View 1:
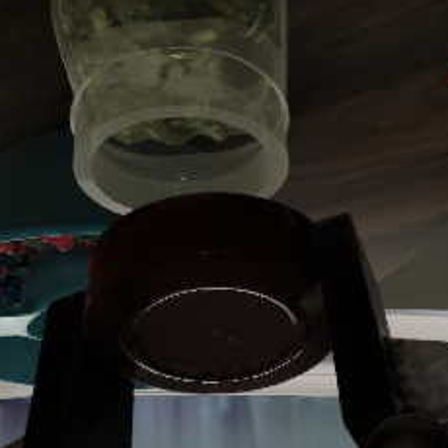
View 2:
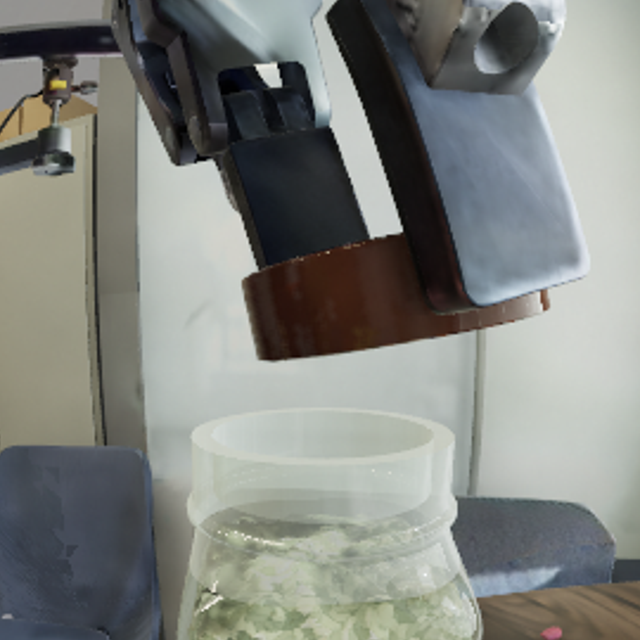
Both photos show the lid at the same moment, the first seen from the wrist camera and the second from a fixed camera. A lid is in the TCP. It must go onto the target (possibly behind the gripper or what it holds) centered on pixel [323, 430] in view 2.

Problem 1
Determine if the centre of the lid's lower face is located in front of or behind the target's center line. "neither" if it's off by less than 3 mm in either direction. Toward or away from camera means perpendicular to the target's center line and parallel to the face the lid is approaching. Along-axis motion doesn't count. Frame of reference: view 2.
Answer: behind
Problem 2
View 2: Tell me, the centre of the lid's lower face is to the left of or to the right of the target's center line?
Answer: right
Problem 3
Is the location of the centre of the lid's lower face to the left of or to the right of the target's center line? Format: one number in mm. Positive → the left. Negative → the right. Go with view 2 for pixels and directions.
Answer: -11.7
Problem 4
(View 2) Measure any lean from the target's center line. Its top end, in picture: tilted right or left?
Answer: left
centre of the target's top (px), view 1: (181, 172)
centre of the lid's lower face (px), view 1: (212, 275)
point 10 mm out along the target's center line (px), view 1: (182, 222)
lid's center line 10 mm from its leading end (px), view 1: (214, 322)
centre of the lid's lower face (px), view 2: (403, 329)
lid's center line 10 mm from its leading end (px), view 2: (390, 264)
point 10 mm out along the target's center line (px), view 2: (323, 360)
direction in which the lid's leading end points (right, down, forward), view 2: [0.22, 0.95, 0.24]
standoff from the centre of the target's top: 14.2 mm
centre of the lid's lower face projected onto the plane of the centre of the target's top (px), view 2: (401, 423)
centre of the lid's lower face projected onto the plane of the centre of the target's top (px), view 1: (209, 207)
